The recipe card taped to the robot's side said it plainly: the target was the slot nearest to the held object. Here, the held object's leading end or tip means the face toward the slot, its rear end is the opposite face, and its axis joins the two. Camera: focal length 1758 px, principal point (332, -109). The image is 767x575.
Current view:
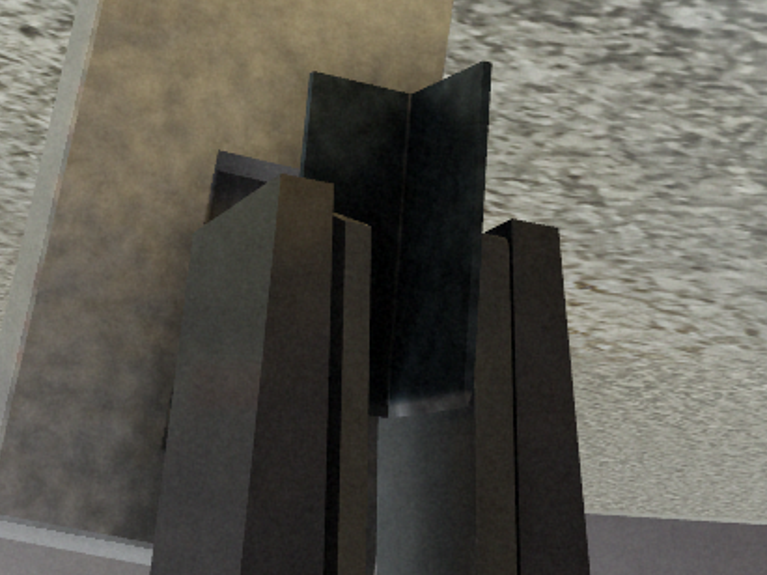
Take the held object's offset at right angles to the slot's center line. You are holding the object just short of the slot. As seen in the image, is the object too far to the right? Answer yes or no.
No
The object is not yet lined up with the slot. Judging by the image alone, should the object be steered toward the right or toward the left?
Toward the right
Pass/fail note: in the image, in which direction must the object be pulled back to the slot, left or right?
Right
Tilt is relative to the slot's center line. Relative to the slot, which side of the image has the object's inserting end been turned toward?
Left
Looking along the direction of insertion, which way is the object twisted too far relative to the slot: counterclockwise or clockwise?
counterclockwise
